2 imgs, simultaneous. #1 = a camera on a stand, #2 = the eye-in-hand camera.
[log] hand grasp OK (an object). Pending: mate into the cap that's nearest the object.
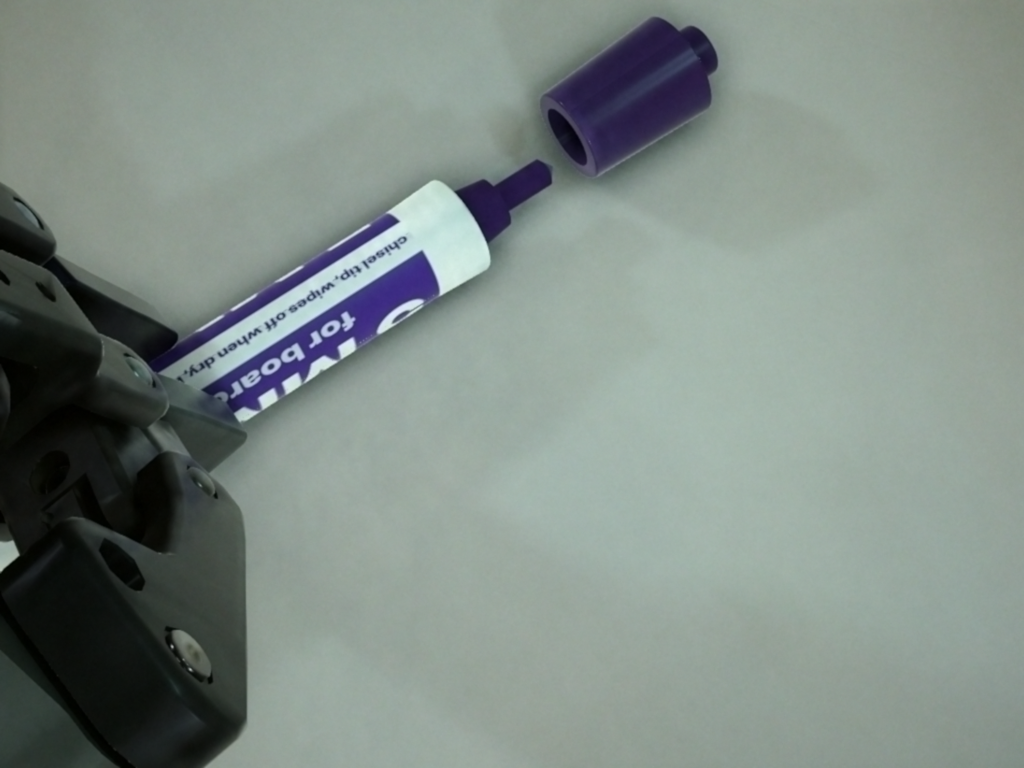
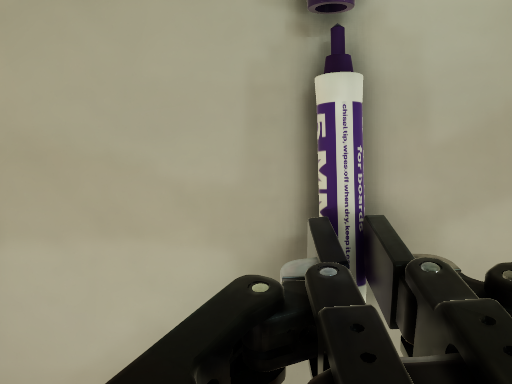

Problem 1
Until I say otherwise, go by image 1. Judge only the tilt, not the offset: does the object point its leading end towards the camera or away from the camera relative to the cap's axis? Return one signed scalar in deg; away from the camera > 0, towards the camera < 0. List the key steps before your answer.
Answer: Leading end at [552, 166]
50 mm back along its center line: [304, 323]
If it were straight, that would be at [305, 329]
The difference has a component of 2.0 px towards the camera
At about 0.57 px/mm, that's 2.0 / 0.57 = 3.5 mm
Its tail end leans asin(3.5 / 50) = 4° that way, so its leading end points away from the camera
So: 4

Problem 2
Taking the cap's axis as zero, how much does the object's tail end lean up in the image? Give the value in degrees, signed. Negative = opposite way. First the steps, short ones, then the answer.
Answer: Leading end at [552, 166]
50 mm back along its center line: [304, 323]
If it were straight, that would be at [305, 329]
The difference has a component of 6.5 px up in the image
At about 6.21 px/mm, that's 6.5 / 6.21 = 1.0 mm
Its tail end leans asin(1.0 / 50) = 1° that way, so its leading end points down in the image
So: 1

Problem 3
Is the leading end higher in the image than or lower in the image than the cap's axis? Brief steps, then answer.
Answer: Leading end at [552, 166], cap at [567, 137]
Gap along the axis ≈ 4.9 mm
Pushed straight in, it lands at [575, 150]
Its miss has a component of 16.1 px down in the image
Scale that way ≈ 5.94 px/mm
Offset = 16.1 / 5.94 = 2.7 mm
So: lower
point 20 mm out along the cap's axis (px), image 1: [471, 200]
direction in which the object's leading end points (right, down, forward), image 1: [0.80, -0.54, 0.25]
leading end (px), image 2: [337, 23]
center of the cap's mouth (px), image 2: [330, 8]
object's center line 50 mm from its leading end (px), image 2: [340, 163]
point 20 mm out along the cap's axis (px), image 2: [331, 65]
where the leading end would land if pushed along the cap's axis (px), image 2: [337, 8]

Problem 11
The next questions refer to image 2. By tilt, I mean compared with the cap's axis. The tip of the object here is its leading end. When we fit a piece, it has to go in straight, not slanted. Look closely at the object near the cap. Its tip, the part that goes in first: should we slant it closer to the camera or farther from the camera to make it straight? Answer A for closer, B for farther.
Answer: A

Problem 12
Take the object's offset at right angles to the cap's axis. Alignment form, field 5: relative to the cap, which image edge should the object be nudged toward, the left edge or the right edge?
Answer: Left edge

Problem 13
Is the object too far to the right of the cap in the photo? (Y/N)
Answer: Y
